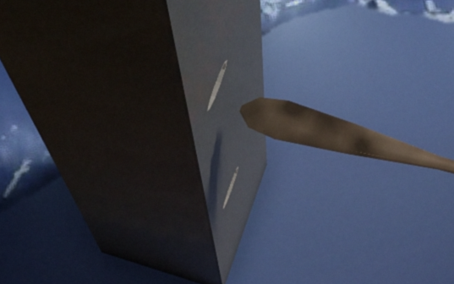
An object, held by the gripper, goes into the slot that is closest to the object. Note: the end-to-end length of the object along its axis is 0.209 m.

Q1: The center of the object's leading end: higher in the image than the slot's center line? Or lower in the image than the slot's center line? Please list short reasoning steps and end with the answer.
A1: Leading end at (240, 108), slot at (217, 85)
Gap along the axis ≈ 4.6 mm
Pushed straight in, it lands at (220, 103)
Its miss has a component of 16.5 px toward the bottom of the picture
Scale that way ≈ 4.79 px/mm
Offset = 16.5 / 4.79 = 3.4 mm
=> Lower
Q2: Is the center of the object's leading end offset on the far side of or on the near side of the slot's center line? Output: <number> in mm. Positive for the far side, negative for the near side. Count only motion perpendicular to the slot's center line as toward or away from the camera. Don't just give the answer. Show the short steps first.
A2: Leading end at (240, 108), slot at (217, 85)
Gap along the axis ≈ 4.6 mm
Pushed straight in, it lands at (220, 103)
Its miss has a component of 7.1 px to the far side
Scale that way ≈ 1.0 px/mm
Offset = 7.1 / 1.0 = 7.1 mm
=> 7.1
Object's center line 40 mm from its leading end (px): (429, 159)
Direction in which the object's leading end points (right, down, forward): [-0.93, -0.26, 0.25]
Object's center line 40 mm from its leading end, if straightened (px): (429, 159)
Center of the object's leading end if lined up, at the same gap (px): (238, 90)
